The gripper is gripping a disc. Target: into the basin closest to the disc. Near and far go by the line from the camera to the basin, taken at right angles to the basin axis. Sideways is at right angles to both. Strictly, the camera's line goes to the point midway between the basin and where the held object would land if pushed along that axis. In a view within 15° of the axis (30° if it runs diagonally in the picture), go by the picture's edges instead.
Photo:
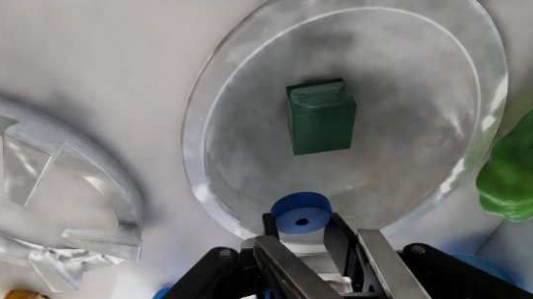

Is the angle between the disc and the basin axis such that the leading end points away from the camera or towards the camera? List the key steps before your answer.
If it were straight, the disc would be seen about 46° from end-on
It's seen about 59° from end-on
Its rear end leans 59 - 46 = 13° away from the camera, so its leading end points towards the camera
Final answer: Towards

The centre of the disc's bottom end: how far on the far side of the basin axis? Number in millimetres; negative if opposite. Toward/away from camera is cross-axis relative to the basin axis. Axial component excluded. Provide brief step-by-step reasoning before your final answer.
Leading end at [299, 207], basin at [332, 166]
Gap along the axis ≈ 7.9 mm
Pushed straight in, it lands at [297, 198]
Its miss has a component of 22.1 px away from the camera
Scale that way ≈ 1.26 px/mm
Offset = 22.1 / 1.26 = 17.5 mm
Final answer: 17.5

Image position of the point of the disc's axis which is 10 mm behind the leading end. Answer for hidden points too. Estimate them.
[302, 222]

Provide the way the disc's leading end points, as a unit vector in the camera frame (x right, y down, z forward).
[-0.06, -0.85, 0.52]

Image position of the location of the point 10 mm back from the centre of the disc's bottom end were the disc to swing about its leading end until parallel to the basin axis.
[301, 219]
